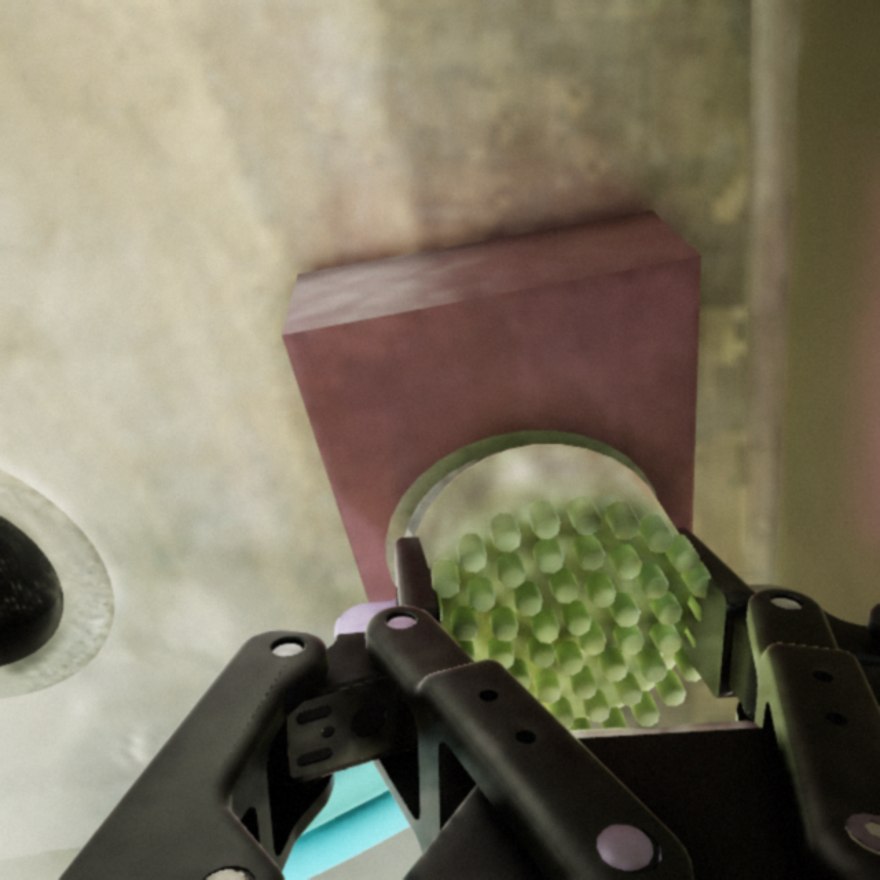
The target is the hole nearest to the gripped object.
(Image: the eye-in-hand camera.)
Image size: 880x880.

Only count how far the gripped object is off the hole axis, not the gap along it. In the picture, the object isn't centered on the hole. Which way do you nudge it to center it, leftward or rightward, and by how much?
Leftward, 2.7 mm
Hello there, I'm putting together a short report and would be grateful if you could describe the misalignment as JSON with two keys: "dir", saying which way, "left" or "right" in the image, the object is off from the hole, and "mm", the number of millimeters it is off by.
{"dir": "right", "mm": 2.7}
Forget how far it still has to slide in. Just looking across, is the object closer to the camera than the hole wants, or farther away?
closer
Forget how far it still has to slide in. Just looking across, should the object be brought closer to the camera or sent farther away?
farther away
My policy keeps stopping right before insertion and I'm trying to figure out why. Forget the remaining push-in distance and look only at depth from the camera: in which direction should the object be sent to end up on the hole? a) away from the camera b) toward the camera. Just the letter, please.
a
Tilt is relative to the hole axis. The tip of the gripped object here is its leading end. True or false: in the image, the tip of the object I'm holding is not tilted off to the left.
False
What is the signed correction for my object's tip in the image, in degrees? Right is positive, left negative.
2°
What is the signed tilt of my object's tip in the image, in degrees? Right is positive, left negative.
-2°
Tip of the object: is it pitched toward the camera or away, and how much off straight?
Away, 7°
